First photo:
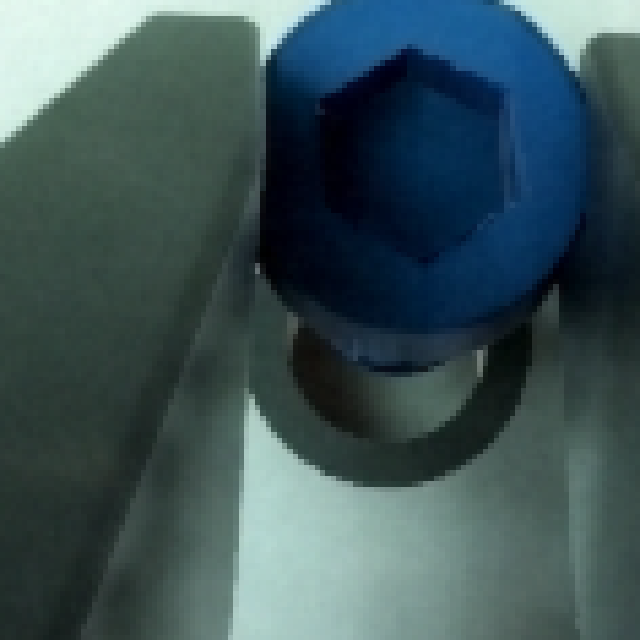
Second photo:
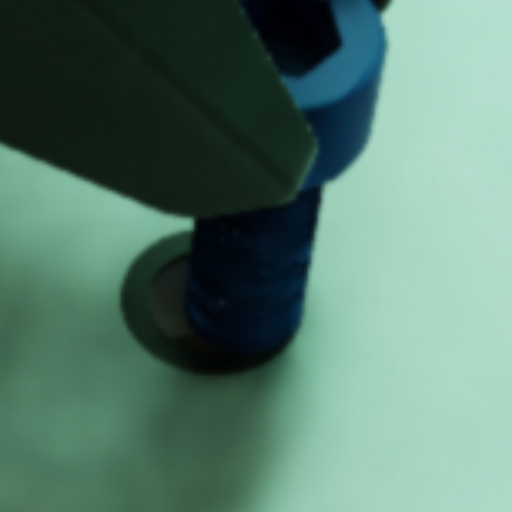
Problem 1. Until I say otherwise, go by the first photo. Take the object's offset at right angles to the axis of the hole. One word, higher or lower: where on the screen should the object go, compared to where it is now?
lower
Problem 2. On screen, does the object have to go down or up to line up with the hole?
Down
